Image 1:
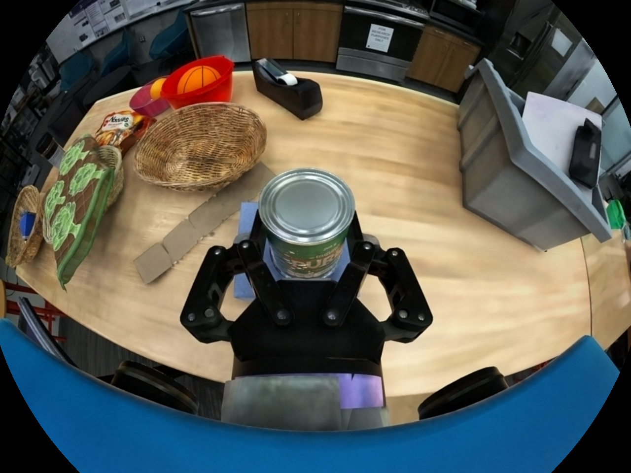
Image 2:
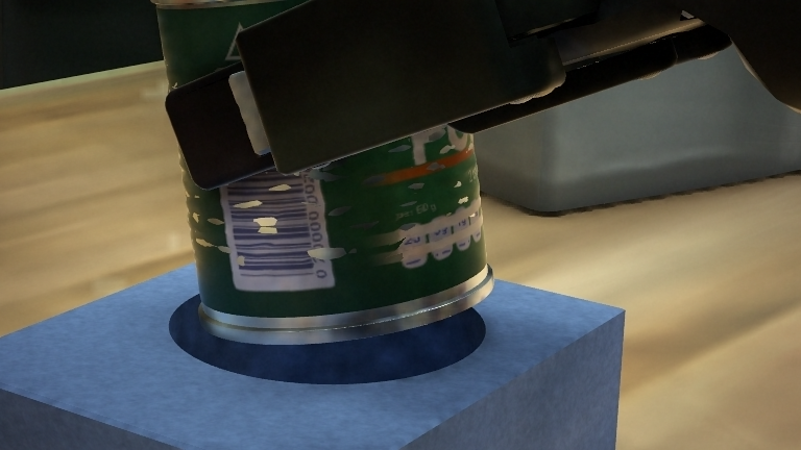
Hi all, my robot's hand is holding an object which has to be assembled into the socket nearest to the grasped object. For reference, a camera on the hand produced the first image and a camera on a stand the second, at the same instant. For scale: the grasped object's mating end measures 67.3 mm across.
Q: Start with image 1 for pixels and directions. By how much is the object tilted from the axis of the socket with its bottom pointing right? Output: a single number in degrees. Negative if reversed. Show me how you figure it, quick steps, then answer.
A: Bottom at [306, 250]
50 mm back along its center line: [306, 221]
If it were straight, that would be at [307, 231]
The difference has a component of 1.2 px left
At about 1.3 px/mm, that's 1.2 / 1.3 = 0.9 mm
Its top leans asin(0.9 / 50) = 1° that way, so its bottom points right
Final answer: 1
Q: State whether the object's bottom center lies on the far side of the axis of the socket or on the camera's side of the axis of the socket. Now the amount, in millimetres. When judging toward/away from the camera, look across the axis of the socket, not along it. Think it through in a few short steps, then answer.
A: Image 1: bottom at [306, 250], socket at [305, 247]
Image 2: bottom at [347, 300], socket at [327, 323]
Let g be the gap along the axis, d the offset away from image 1's camera, and s the offset to the right in image 1
s ≈ 0.8 mm
In image 1 it looks -2.6 mm out along the axis: 0.31 g + 0.95 d - 0.01 s = -2.6
In image 2 it looks 5.3 mm out along the axis: 0.94 g + 0.22 d + 0.28 s = 5.3
Solving: g = 6.5 mm, d = -4.9 mm
Final answer: 4.9 mm to the camera's side
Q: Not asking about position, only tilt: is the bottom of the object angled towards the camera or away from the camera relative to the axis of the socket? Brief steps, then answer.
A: If it were straight, the object would be seen about 17° from end-on
It's seen about 27° from end-on
Its top leans 27 - 17 = 10° away from the camera, so its bottom points towards the camera
Final answer: towards
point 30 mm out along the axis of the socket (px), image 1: [306, 237]
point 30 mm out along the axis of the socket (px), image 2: [330, 198]
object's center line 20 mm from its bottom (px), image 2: [335, 215]
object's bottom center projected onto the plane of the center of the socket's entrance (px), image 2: [346, 327]
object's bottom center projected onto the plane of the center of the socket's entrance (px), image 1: [306, 252]
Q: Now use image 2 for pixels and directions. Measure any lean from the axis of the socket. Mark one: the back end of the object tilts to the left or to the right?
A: left
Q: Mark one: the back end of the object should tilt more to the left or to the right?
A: right
